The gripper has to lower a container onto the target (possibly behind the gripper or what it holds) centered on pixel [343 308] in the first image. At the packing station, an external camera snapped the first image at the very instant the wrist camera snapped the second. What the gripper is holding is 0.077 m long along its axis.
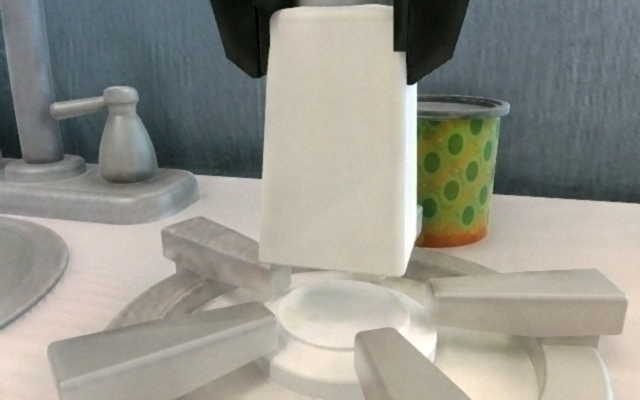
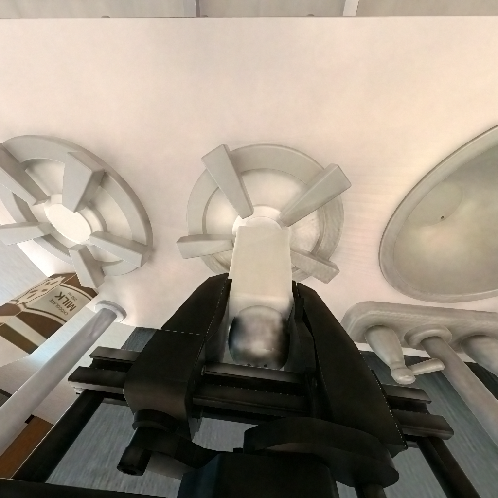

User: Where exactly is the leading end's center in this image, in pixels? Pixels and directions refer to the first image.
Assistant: [343, 247]
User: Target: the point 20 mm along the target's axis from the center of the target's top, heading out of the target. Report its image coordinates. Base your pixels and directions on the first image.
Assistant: [344, 240]
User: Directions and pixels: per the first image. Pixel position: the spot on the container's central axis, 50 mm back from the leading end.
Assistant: [348, 46]
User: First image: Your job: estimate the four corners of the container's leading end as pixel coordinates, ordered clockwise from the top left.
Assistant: [255, 263], [299, 223], [417, 233], [403, 279]
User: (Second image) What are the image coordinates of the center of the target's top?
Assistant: [261, 237]
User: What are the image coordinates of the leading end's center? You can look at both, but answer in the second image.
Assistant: [260, 248]
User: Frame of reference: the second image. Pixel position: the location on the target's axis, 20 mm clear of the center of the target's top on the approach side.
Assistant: [260, 250]
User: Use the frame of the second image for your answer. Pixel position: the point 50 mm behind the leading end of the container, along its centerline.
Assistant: [257, 306]
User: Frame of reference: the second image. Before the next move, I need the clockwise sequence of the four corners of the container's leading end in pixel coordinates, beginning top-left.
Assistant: [237, 225], [288, 229], [280, 268], [237, 264]
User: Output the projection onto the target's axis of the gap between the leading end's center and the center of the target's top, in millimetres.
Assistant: 18 mm
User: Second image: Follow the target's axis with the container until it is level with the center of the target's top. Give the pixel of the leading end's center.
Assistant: [261, 236]
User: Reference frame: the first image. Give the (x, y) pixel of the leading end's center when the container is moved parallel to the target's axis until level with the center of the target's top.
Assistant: [342, 309]
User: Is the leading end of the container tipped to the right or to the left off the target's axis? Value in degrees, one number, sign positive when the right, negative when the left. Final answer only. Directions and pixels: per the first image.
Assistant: 0
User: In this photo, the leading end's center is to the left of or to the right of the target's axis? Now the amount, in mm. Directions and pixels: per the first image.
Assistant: 0 mm
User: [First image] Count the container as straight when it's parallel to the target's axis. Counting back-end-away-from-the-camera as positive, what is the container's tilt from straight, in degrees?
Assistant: 4 degrees
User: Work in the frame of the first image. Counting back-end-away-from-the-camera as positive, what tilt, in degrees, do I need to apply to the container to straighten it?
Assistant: -4 degrees
